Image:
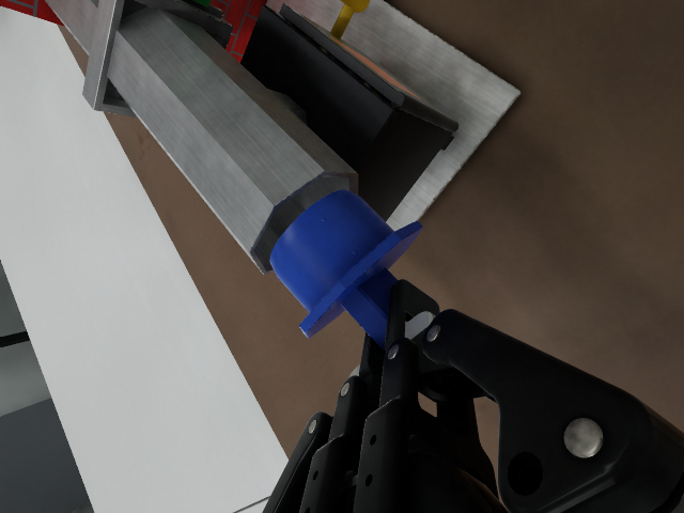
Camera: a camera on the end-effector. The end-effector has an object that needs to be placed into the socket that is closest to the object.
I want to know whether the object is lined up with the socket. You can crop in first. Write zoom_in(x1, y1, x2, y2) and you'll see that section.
zoom_in(180, 100, 400, 320)
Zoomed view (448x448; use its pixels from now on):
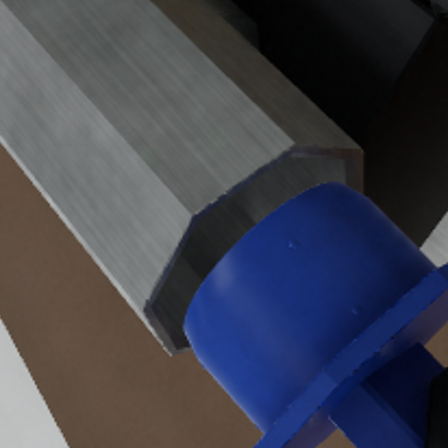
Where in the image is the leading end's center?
(268, 262)
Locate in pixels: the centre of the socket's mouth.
(264, 256)
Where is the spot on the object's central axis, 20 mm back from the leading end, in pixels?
(332, 331)
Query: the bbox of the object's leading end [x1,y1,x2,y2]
[182, 179, 348, 339]
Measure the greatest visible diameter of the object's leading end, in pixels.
220
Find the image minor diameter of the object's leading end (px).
67
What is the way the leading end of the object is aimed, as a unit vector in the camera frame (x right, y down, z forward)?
[-0.68, -0.71, 0.19]
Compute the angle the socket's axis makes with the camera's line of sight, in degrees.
63
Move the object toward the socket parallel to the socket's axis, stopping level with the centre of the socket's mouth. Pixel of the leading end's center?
(254, 247)
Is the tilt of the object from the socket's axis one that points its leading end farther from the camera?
No
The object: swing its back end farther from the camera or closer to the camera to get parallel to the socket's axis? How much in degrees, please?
9 degrees closer
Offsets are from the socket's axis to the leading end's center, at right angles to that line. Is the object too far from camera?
No
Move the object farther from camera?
Yes
